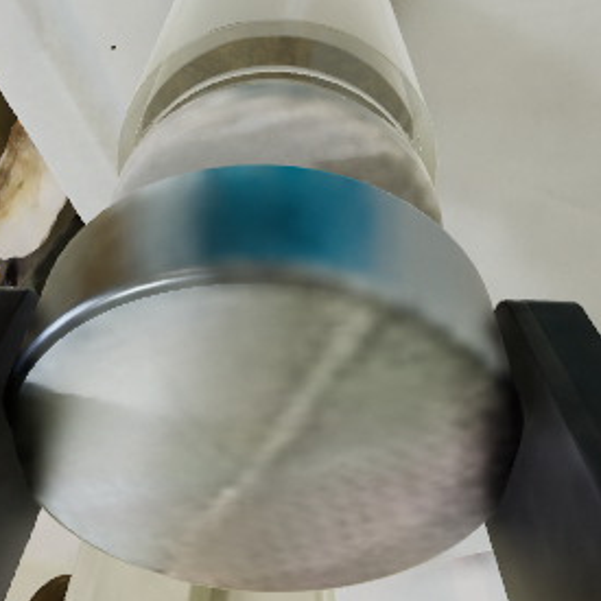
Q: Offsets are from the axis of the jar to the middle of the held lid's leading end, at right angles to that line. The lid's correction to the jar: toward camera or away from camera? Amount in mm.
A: Toward camera, 1.8 mm.

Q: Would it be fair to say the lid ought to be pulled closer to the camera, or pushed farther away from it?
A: pulled

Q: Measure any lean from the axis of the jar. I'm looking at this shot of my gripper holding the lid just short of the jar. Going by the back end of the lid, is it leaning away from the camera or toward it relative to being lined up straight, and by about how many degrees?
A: Away from the camera, 4°

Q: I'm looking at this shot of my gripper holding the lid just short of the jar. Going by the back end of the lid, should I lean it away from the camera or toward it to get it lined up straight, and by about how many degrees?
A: Toward the camera, 4°

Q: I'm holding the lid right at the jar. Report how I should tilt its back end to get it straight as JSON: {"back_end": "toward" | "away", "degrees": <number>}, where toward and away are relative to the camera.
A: {"back_end": "toward", "degrees": 4}
